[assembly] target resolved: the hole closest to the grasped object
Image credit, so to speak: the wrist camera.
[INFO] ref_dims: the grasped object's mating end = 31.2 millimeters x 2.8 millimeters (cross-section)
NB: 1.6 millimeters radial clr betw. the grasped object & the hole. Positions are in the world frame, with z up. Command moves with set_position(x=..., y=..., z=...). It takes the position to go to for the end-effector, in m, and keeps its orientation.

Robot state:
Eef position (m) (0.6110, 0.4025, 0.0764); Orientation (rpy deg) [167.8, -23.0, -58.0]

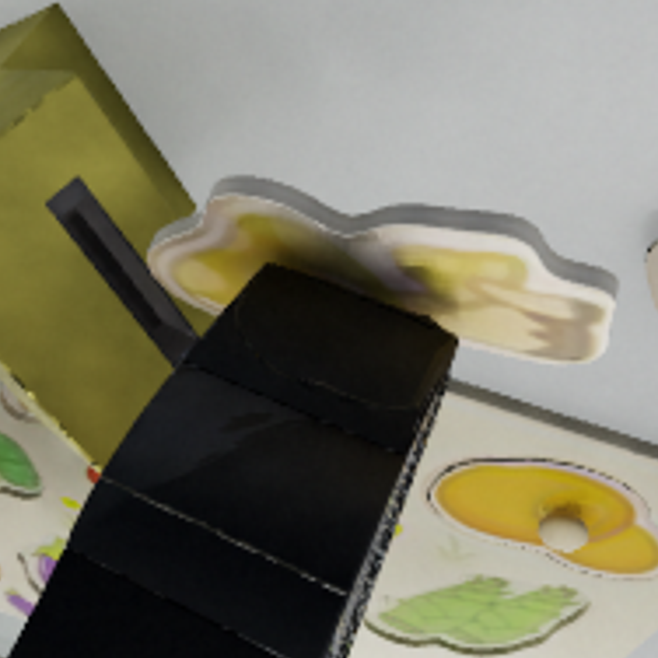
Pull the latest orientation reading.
[167.8, -23.0, -58.0]
